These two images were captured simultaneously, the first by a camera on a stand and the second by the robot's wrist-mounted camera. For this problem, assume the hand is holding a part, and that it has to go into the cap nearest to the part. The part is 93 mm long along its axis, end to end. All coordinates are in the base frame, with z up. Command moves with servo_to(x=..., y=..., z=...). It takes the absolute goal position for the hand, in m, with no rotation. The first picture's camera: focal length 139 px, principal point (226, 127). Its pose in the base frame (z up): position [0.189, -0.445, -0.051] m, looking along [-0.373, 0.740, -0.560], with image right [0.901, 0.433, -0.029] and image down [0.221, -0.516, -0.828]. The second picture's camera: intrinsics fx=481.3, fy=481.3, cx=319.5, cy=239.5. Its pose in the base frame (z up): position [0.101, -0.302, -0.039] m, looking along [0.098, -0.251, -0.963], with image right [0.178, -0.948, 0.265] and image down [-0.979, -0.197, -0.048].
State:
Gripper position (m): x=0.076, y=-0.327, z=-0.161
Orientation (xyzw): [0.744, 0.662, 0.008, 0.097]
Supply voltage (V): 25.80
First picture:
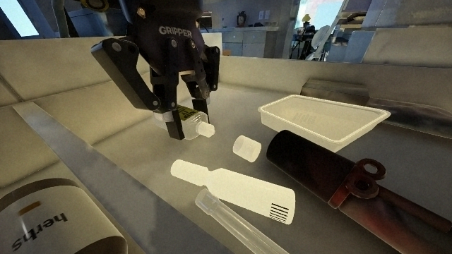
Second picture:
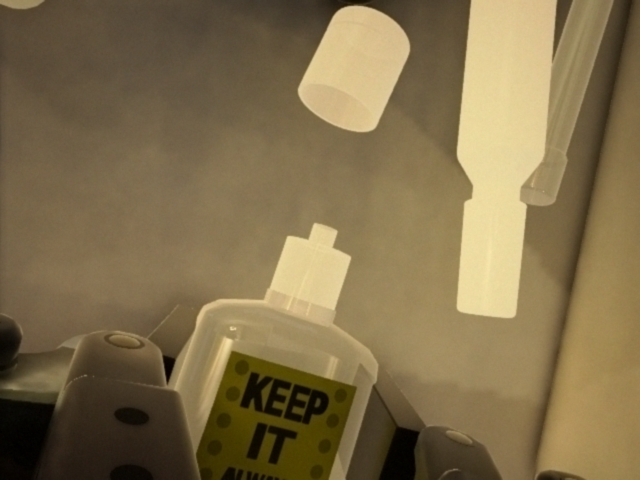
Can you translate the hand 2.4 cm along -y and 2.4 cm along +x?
servo_to(x=0.100, y=-0.351, z=-0.161)
